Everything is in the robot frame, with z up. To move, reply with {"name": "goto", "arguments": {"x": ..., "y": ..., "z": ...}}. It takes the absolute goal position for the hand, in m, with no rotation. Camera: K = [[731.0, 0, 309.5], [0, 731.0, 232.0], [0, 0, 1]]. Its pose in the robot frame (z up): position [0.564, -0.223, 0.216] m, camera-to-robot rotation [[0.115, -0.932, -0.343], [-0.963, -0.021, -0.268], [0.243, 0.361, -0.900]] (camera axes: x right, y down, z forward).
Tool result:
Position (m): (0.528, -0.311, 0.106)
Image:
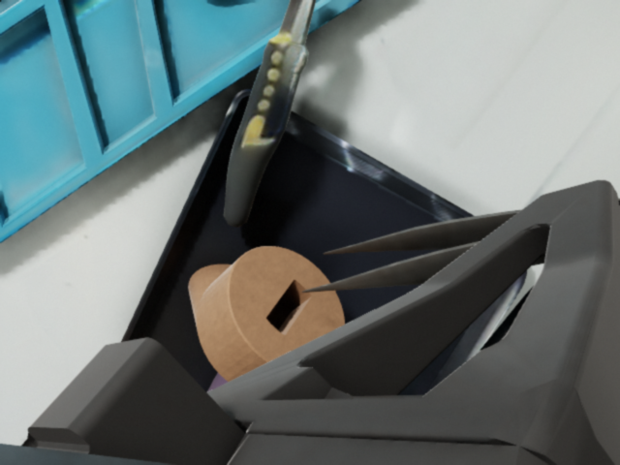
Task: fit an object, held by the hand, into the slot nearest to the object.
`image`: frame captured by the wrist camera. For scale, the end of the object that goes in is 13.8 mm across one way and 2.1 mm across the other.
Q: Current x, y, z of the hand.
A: (0.528, -0.311, 0.106)

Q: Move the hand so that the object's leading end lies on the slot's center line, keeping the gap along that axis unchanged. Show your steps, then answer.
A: Now at (0.528, -0.311, 0.106)
Move by (-0.003, 0.001, 0.005)
x: 0.528 - 0.003 = 0.525
y: -0.311 + 0.001 = -0.310
z: 0.106 + 0.005 = 0.111
Final answer: {"name": "goto", "arguments": {"x": 0.525, "y": -0.310, "z": 0.111}}
